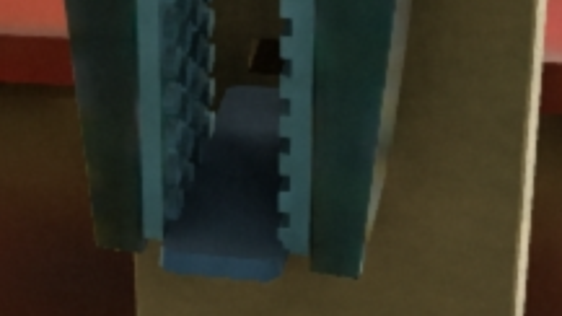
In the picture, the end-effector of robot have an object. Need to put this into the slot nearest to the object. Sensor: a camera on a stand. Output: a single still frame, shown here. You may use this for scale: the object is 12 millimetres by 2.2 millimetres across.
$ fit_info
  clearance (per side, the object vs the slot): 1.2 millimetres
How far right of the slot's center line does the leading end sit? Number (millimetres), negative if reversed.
-2.2
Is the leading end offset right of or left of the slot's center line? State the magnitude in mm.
2.2 mm left
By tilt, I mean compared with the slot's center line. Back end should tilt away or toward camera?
away
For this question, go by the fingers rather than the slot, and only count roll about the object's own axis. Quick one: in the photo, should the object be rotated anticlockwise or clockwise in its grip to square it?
It should be rotated clockwise in its grip.
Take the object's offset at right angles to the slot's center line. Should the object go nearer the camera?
Yes
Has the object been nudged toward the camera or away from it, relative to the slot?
Away from it
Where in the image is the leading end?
(279, 94)
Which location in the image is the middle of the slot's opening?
(312, 60)
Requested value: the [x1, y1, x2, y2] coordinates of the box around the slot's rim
[248, 38, 378, 85]
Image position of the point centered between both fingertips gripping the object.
(246, 171)
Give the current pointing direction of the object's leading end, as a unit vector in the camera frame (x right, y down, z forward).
[0.37, -0.46, 0.81]
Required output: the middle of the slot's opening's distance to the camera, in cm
22.7 cm
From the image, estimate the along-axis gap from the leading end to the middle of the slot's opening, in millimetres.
4.7
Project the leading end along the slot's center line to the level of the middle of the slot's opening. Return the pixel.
(287, 73)
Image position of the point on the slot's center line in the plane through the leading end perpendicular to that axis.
(305, 82)
